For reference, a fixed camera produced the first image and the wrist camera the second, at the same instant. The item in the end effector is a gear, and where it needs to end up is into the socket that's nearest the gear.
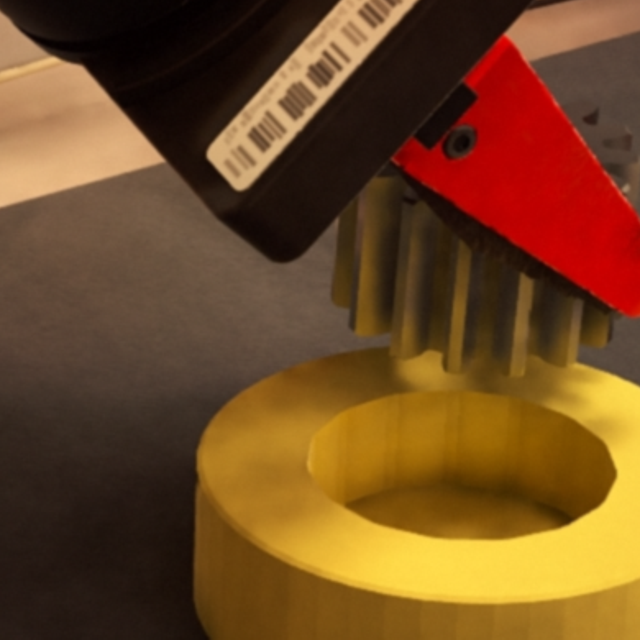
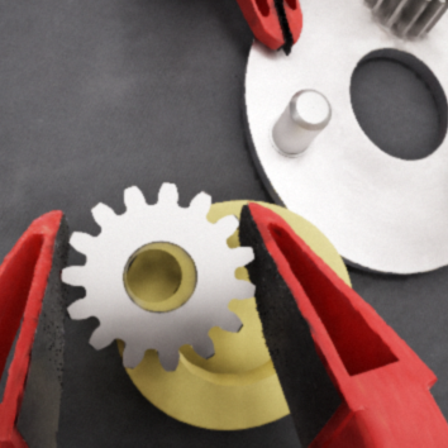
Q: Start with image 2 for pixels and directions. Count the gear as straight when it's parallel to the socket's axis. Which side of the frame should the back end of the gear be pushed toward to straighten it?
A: Left
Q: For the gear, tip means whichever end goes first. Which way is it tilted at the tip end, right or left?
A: left
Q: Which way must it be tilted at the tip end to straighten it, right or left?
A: right
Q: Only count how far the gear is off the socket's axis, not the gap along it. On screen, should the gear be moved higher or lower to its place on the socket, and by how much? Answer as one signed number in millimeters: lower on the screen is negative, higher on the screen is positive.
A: -14.7 mm
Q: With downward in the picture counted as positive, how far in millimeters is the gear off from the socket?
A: -14.7 mm
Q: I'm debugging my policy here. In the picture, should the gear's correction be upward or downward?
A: Downward
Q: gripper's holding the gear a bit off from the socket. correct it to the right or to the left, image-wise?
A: to the right
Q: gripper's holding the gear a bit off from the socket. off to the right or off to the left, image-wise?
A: to the left
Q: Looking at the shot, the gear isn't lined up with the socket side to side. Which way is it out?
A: Left
